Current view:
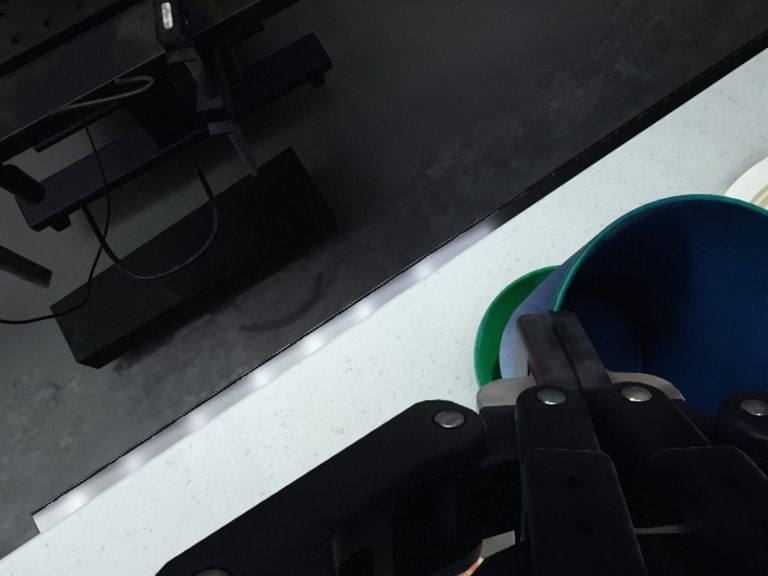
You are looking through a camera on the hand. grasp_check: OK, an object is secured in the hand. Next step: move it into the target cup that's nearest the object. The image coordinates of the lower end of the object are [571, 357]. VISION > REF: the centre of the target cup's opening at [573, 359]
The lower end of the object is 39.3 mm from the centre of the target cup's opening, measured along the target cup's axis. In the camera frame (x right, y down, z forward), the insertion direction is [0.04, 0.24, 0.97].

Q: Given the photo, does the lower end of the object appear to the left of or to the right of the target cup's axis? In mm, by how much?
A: Left, 9.3 mm
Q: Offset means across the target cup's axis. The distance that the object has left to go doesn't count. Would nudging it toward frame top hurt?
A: No
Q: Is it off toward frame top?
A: No
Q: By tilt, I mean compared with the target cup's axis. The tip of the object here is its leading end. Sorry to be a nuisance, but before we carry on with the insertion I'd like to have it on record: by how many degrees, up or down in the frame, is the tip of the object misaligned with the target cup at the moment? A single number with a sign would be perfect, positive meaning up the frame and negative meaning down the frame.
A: +9°
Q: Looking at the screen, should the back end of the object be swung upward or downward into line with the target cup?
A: upward
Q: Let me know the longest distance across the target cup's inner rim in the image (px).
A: 196 px
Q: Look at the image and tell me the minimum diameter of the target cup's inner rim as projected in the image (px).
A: 184 px
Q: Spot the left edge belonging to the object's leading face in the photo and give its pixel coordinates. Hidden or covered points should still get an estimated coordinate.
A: [498, 358]
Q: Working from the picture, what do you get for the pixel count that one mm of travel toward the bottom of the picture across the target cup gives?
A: 2.5
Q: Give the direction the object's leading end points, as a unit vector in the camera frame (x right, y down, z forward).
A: [-0.13, 0.08, 0.99]
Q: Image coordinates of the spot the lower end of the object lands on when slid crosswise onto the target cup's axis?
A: [597, 343]
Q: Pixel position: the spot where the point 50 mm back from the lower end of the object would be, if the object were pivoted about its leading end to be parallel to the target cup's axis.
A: [609, 331]
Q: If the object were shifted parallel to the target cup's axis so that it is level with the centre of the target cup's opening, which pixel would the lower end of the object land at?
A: [550, 372]
